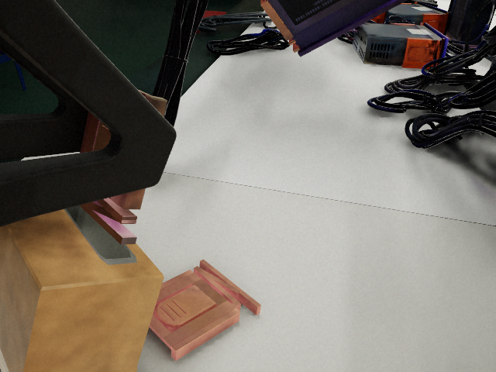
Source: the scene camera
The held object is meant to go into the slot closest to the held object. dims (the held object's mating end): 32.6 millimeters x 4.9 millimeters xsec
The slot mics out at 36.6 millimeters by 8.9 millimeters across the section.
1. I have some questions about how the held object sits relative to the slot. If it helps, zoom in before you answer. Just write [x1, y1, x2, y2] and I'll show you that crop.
[20, 140, 240, 360]
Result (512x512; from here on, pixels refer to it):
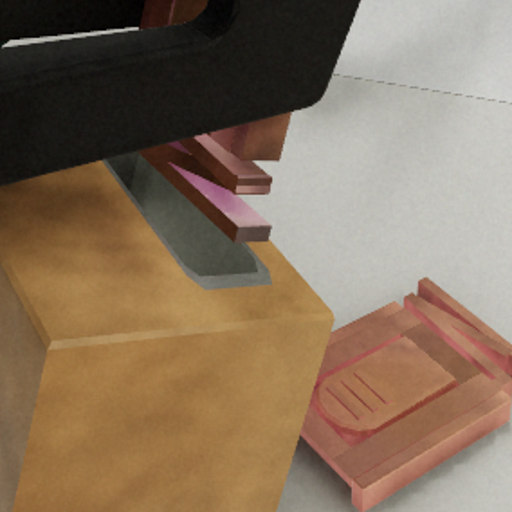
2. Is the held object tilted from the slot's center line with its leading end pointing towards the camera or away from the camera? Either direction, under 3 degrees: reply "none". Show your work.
Leading end at (183, 180)
10 mm back along its center line: (202, 98)
If it were straight, that would be at (203, 101)
The difference has a component of 2.8 px away from the camera
At about 3.27 px/mm, that's 2.8 / 3.27 = 0.9 mm
Its back end leans asin(0.9 / 10) = 5° that way, so its leading end points towards the camera
=> Towards
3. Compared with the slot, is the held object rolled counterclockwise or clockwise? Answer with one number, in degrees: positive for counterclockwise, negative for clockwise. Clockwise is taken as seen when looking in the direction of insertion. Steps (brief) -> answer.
Across its leading end, its midline runs from (166, 180) to (199, 180)
Matched to the slot, that would run from (166, 180) to (200, 180)
So it's rolled about 2° counterclockwise
=> 2
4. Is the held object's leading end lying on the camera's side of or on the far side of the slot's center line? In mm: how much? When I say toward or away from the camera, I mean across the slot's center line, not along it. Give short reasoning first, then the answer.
Leading end at (183, 180), slot at (169, 197)
Gap along the axis ≈ 8.0 mm
Pushed straight in, it lands at (168, 241)
Its miss has a component of 42.9 px towards the camera
Scale that way ≈ 3.85 px/mm
Offset = 42.9 / 3.85 = 11.1 mm
=> Camera's side, 11.1 mm
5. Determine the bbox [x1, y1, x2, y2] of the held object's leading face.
[110, 127, 268, 242]
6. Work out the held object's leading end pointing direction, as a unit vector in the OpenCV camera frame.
[-0.28, 0.93, 0.22]
